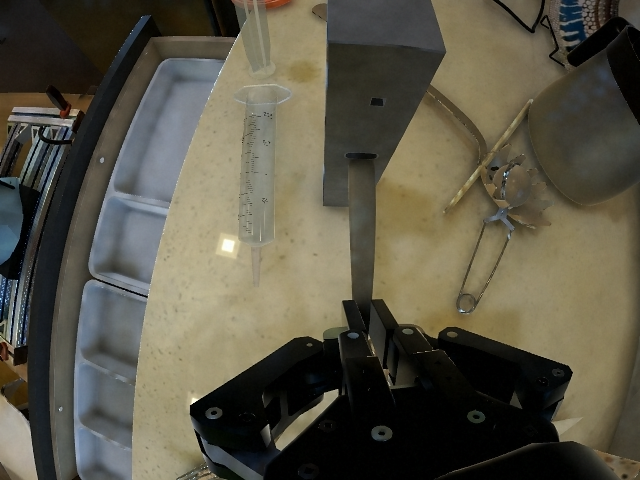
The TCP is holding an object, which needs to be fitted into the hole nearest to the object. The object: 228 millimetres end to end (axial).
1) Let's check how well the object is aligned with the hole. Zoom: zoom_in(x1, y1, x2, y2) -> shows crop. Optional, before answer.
zoom_in(290, 120, 420, 250)
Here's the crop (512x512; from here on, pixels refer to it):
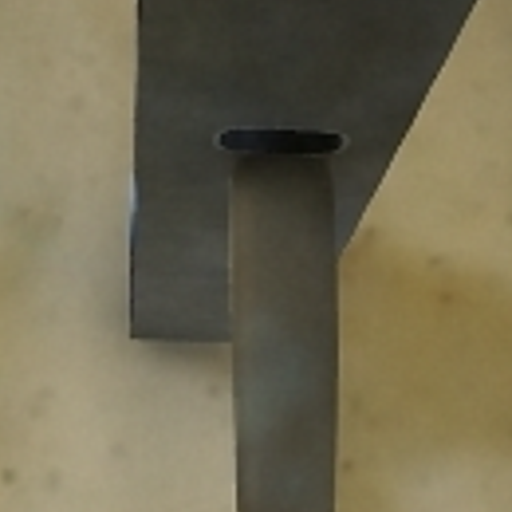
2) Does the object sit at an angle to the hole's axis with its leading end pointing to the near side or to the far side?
Near side
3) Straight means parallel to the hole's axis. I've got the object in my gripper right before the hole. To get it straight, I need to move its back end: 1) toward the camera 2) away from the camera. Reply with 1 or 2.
1
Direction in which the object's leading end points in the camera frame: [0.00, -1.00, -0.01]
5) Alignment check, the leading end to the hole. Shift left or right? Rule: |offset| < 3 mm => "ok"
ok
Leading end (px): (280, 154)
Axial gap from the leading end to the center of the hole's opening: 0.0002 m
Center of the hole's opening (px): (281, 141)
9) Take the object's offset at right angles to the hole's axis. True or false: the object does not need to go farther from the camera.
True
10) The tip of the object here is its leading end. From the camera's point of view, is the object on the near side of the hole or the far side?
The far side.
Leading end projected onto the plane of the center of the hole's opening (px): (280, 153)
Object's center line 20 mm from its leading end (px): (283, 296)
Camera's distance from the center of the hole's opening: 16.7 cm
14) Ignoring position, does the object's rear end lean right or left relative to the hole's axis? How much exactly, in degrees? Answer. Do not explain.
0°
